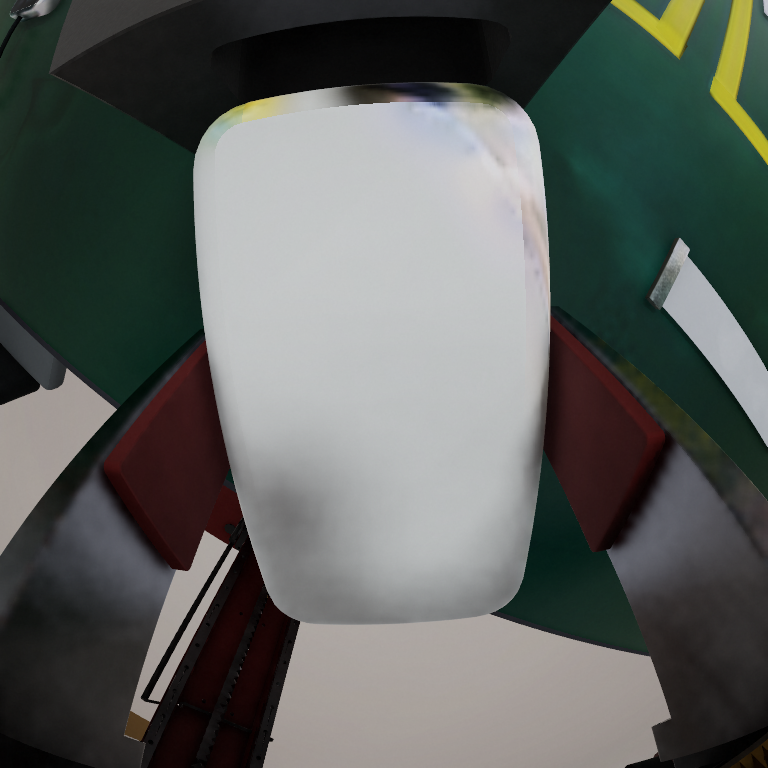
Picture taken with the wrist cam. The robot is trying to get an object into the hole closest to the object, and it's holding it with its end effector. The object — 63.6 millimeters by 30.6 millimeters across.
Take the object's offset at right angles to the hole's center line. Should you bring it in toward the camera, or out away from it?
Out away from it
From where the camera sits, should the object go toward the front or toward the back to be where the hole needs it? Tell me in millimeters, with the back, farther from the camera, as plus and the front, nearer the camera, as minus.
+5.3 mm
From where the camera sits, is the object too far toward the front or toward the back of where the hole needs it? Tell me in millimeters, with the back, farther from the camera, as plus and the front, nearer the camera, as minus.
-5.3 mm
